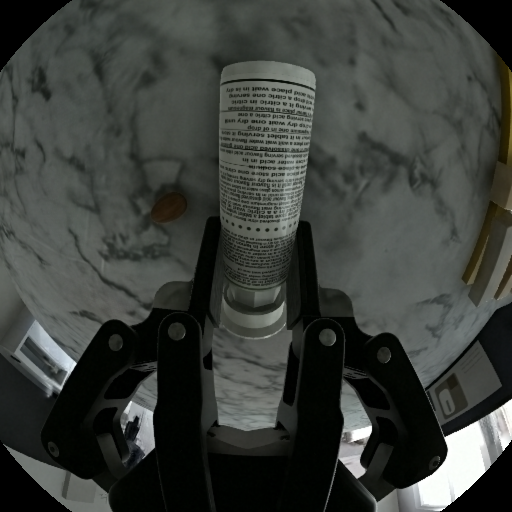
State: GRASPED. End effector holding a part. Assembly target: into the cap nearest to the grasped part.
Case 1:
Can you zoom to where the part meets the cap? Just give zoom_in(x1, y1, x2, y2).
zoom_in(130, 130, 390, 390)
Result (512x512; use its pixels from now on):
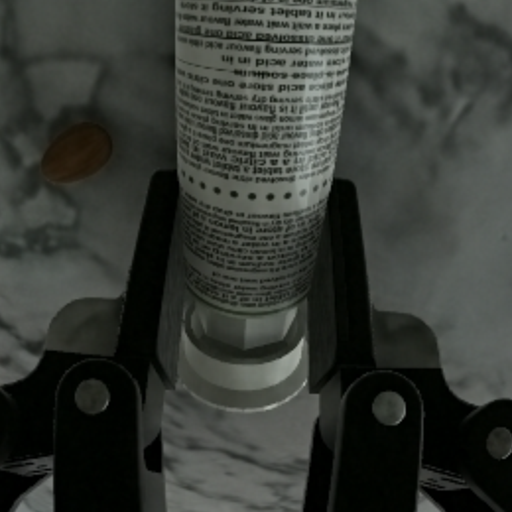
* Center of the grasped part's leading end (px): (245, 312)
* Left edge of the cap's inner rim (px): (191, 317)
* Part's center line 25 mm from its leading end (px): (251, 222)
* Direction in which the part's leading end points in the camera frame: [-0.05, 0.81, 0.59]
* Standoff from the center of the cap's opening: 1 mm
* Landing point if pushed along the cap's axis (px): (245, 316)

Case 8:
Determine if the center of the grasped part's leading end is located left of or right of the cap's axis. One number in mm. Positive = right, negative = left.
0

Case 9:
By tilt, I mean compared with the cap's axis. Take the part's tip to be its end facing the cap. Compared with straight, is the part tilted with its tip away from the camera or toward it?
It's tilted with its tip away from the camera.

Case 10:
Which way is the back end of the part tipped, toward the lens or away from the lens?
Toward the lens

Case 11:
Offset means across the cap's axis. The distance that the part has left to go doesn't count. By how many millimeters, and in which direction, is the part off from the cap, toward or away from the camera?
2 mm away from the camera
